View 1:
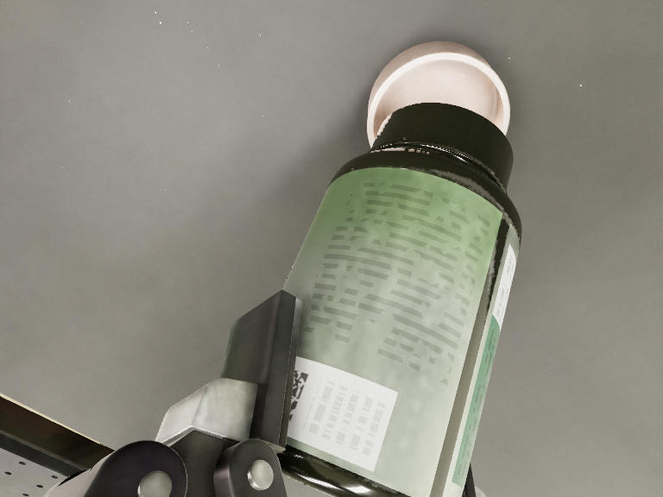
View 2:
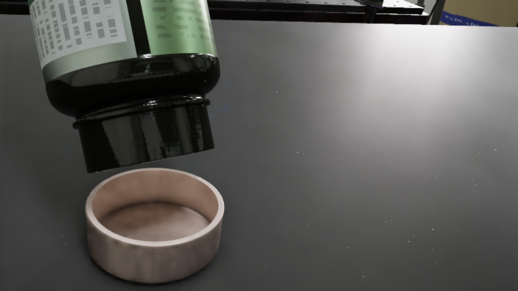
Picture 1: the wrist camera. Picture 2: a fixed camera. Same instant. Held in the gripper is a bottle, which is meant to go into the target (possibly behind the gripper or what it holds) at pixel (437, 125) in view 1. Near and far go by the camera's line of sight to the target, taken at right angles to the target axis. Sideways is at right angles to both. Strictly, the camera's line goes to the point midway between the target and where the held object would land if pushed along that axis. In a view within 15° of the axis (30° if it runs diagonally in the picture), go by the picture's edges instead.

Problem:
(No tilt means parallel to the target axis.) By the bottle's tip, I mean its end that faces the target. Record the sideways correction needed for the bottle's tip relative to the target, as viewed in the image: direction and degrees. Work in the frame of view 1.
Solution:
Left, 26.6°
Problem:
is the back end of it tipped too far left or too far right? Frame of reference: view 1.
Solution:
left
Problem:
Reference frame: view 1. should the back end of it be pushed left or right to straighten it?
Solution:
right
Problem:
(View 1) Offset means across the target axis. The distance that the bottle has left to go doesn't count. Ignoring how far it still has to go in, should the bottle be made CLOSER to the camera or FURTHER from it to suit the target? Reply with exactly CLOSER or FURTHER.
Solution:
CLOSER
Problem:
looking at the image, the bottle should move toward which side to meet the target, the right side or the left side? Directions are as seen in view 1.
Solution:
the right side
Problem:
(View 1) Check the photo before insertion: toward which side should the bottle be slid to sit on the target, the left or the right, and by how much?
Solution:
The right, 0.8 mm
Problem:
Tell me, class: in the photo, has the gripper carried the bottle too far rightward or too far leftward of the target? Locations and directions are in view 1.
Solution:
It has carried it too far leftward.
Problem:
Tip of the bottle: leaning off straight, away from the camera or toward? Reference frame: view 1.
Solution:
Toward
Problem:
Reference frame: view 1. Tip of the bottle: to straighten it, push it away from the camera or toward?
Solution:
Away
